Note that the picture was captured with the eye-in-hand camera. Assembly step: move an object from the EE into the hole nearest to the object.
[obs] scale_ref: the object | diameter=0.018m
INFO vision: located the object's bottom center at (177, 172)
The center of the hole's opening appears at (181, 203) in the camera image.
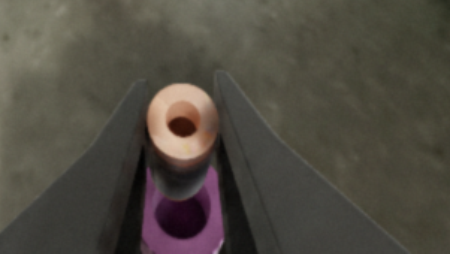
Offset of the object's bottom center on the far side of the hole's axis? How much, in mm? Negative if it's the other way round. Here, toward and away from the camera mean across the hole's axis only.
6.0
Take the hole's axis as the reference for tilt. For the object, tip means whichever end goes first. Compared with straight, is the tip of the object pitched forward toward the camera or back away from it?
The tip is pitched back away from the camera.
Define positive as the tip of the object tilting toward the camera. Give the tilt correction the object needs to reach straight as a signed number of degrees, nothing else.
7
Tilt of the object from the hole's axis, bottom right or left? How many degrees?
left, 1°
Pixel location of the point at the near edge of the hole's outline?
(178, 239)
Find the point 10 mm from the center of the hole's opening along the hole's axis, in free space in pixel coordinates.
(182, 194)
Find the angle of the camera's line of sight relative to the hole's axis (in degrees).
15°
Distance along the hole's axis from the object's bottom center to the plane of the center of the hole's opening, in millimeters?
Can't tell exactly from nearly end-on: about 0 to 17 mm. A side view would help.
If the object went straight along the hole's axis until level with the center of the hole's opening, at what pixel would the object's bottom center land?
(176, 183)
